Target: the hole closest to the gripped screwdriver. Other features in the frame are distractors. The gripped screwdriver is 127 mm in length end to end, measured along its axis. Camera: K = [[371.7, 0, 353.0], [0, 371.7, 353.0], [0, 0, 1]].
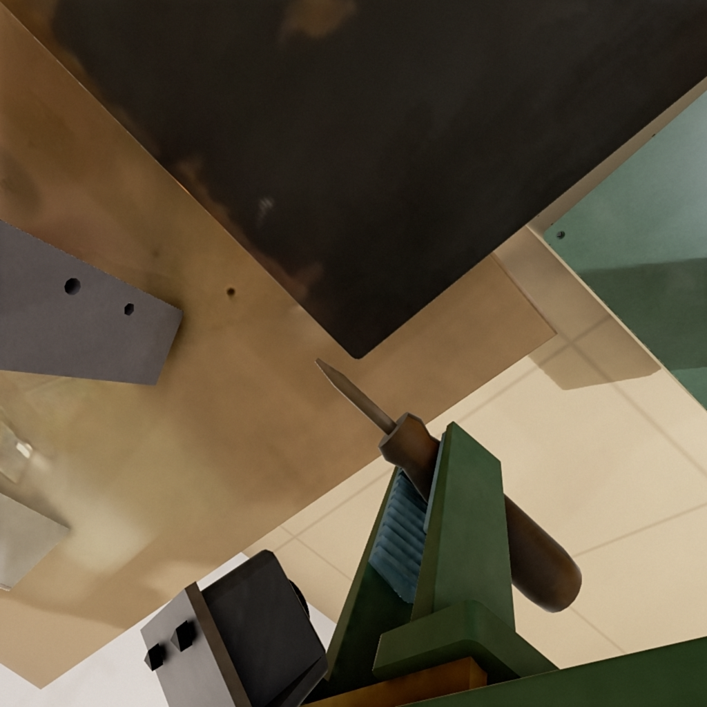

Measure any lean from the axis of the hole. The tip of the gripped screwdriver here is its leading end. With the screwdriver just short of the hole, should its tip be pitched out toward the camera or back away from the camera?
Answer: Back away from the camera

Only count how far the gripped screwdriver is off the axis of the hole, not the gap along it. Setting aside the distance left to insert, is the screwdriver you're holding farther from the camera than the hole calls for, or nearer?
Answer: Farther

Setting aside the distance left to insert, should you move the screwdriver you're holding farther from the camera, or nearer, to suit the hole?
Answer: Nearer

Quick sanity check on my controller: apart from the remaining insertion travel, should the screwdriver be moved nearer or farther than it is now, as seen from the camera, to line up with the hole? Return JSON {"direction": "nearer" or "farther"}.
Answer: {"direction": "nearer"}

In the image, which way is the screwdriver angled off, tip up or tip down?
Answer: Tip up
